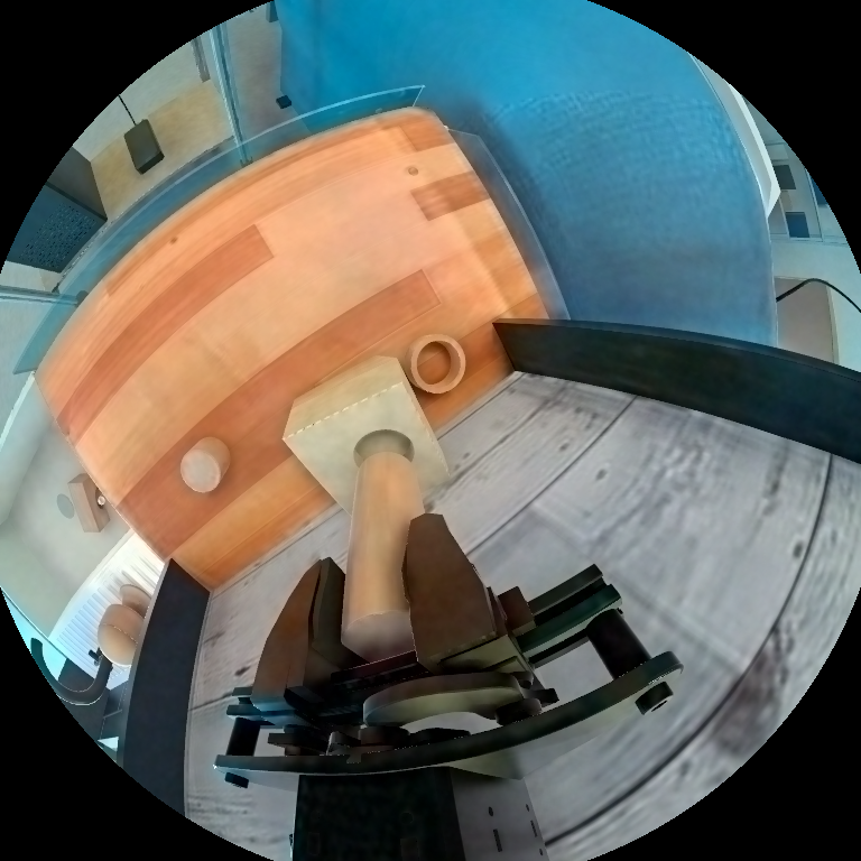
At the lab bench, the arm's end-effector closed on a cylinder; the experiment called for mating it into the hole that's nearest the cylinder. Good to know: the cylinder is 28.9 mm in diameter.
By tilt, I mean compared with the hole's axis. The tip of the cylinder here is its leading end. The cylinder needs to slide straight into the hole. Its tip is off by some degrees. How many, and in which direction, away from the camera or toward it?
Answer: 16 degrees, away from the camera.
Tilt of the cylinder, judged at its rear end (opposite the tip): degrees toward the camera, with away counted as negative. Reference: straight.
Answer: 16°
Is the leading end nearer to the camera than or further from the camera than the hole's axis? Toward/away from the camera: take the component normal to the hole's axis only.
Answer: further
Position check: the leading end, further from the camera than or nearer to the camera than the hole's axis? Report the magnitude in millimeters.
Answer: further, 3.4 mm
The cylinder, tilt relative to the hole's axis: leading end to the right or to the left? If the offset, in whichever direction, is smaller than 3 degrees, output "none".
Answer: none
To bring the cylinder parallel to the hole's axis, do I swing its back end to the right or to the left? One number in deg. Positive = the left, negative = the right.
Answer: -2
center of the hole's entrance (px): (384, 454)
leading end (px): (386, 479)
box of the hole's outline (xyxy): [353, 429, 414, 476]
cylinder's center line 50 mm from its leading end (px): (390, 546)
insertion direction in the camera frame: [-0.19, -0.58, 0.79]
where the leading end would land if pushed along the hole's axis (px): (384, 459)
